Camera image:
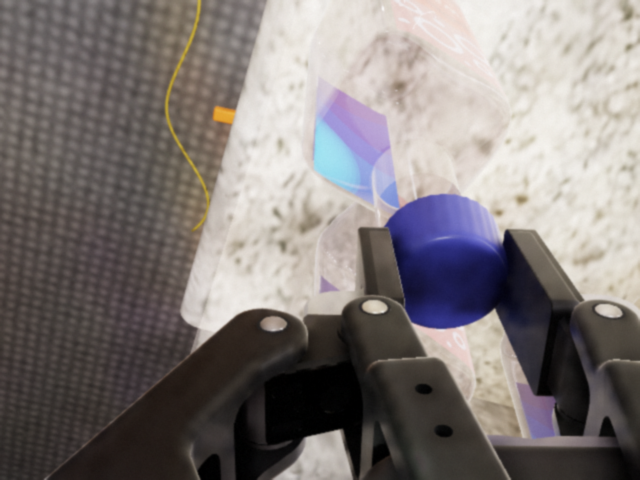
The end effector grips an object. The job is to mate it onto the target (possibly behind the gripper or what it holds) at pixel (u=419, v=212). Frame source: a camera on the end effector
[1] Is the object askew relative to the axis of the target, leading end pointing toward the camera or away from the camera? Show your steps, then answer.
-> Leading end at [438, 244]
10 mm back along its center line: [443, 268]
If it were straight, that would be at [443, 267]
The difference has a component of 0.9 px away from the camera
At about 3.24 px/mm, that's 0.9 / 3.24 = 0.3 mm
Its rear end leans asin(0.3 / 10) = 2° that way, so its leading end points toward the camera
So: toward
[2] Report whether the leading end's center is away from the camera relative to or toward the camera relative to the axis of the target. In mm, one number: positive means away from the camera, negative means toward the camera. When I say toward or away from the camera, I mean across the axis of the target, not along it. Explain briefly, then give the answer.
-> Leading end at [438, 244], target at [419, 212]
Gap along the axis ≈ 23.8 mm
Pushed straight on, it lands at [428, 197]
Its miss has a component of 12.8 px toward the camera
Scale that way ≈ 2.95 px/mm
Offset = 12.8 / 2.95 = 4.3 mm
So: -4.3
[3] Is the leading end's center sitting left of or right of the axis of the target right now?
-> right
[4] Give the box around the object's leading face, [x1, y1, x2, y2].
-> [379, 194, 499, 290]
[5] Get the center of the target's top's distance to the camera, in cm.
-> 20.6 cm
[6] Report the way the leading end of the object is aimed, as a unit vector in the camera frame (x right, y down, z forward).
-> [0.01, -0.59, 0.81]
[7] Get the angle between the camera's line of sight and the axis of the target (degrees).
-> 33 degrees
